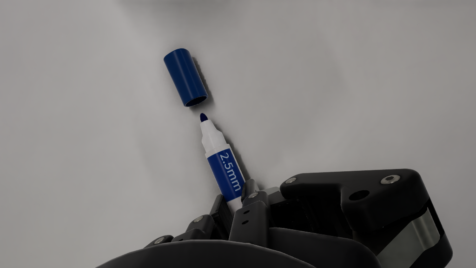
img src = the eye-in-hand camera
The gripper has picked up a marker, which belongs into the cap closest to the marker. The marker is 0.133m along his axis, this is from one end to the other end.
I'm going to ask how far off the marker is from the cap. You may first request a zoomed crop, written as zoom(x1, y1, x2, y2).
zoom(140, 70, 240, 170)
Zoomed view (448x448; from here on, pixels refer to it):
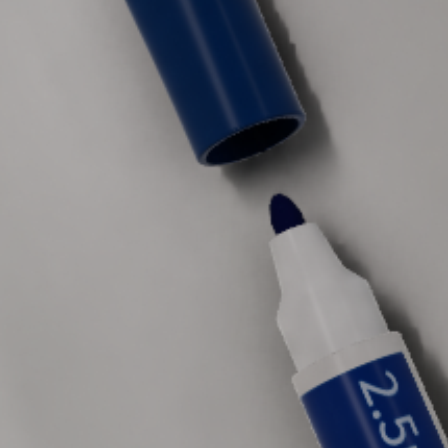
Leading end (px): (275, 194)
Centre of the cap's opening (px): (252, 141)
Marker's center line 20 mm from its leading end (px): (333, 328)
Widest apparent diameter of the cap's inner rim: 99 px
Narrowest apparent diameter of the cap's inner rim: 26 px
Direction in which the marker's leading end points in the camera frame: [-0.40, -0.90, 0.15]
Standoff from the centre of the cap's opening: 8.8 mm
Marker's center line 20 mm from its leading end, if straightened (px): (334, 328)
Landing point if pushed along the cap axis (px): (250, 136)

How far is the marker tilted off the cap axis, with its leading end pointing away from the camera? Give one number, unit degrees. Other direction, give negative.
2
